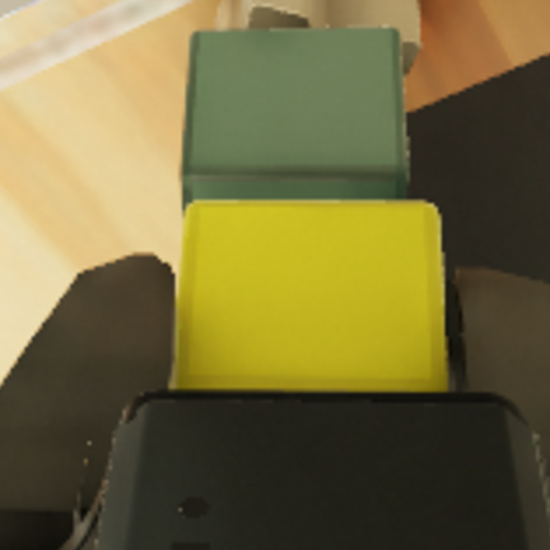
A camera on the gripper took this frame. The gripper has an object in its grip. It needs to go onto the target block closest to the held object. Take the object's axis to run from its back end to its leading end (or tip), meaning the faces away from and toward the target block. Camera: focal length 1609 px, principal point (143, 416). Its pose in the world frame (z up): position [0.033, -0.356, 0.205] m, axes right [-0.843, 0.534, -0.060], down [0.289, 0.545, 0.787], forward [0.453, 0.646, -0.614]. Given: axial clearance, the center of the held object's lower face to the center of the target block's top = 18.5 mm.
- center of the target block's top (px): (292, 255)
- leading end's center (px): (305, 366)
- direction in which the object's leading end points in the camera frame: [0.07, -0.79, 0.62]
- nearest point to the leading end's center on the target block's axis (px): (292, 362)
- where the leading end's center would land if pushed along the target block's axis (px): (305, 259)
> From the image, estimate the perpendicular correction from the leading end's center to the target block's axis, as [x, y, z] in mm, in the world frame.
[1.1, -1.5, 0.0]
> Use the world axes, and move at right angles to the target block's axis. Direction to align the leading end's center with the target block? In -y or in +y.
-y
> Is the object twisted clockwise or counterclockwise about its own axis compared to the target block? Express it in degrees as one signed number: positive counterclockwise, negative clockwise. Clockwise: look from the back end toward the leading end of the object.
-1
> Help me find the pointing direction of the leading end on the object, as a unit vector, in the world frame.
[-0.01, 0.01, -1.00]
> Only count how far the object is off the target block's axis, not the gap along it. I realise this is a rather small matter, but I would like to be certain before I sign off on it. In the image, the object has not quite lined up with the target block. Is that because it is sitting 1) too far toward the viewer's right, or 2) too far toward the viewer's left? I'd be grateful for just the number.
1
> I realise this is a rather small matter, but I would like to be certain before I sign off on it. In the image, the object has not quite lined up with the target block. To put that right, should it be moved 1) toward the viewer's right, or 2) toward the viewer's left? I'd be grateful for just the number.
2
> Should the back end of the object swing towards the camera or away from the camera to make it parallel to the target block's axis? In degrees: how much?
0°
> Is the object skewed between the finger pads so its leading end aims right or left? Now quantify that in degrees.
Hard to tell from this view: somewhere between 21° left and 8° right. A closer look or another angle would help.
